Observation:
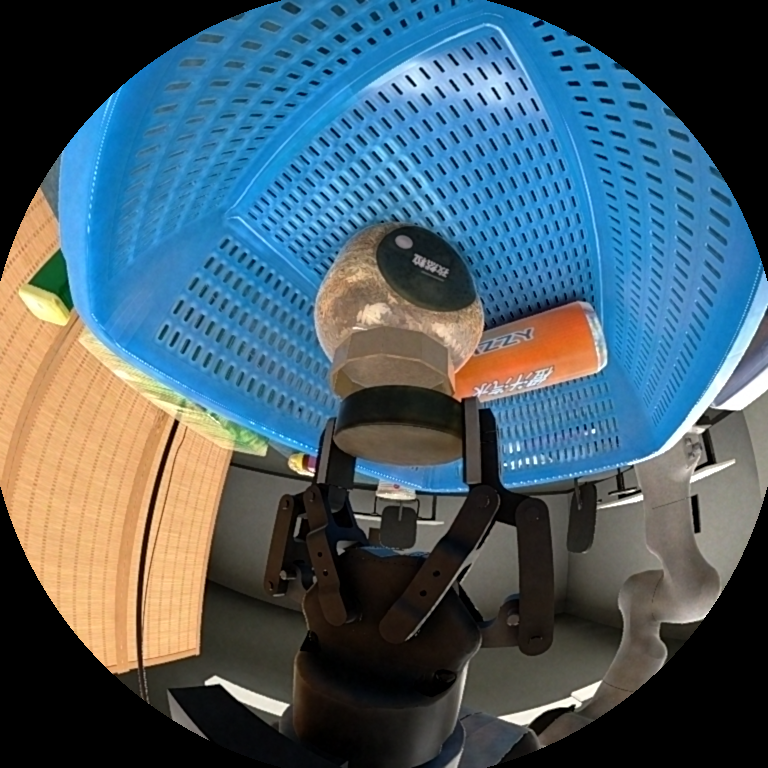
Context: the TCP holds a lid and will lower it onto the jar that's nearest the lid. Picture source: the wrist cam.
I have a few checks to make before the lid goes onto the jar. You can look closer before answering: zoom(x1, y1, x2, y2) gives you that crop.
zoom(300, 300, 550, 550)
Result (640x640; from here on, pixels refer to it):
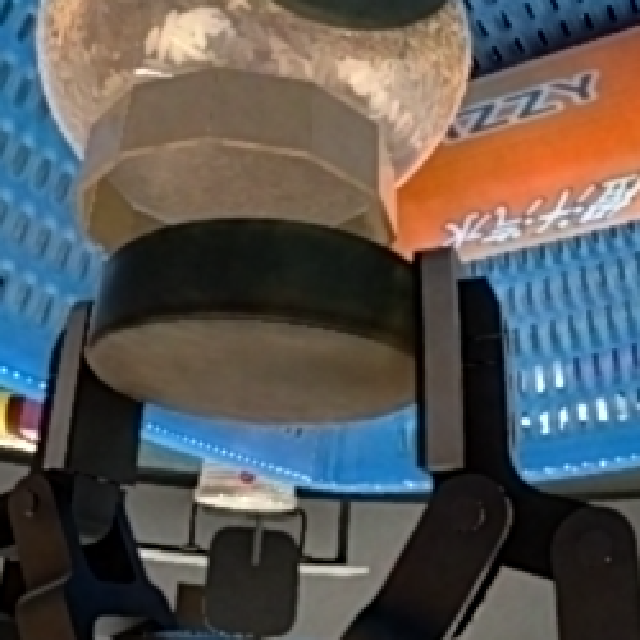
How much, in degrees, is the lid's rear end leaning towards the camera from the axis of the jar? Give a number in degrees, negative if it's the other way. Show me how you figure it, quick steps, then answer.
Leading end at x=266, y=300
10 mm back along its center line: x=262, y=348
If it were straight, that would be at x=262, y=348
The difference has a component of 0.2 px closer to the camera
At about 1.77 px/mm, that's 0.2 / 1.77 = 0.1 mm
Its rear end leans asin(0.1 / 10) = 1° that way, so its leading end points farther from the camera
So: 1
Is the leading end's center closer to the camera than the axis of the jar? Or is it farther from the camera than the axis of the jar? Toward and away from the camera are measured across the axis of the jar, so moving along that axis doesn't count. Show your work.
Leading end at x=266, y=300, jar at x=232, y=235
Gap along the axis ≈ 5.9 mm
Pushed straight on, it lands at x=268, y=274
Its miss has a component of 35.2 px farther from the camera
Scale that way ≈ 2.39 px/mm
Offset = 35.2 / 2.39 = 14.7 mm
So: Farther
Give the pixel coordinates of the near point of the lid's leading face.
x=279, y=214
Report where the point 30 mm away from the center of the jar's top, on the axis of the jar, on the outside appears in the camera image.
x=215, y=394
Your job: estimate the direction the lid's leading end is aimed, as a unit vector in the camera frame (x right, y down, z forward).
[0.10, -0.85, 0.51]
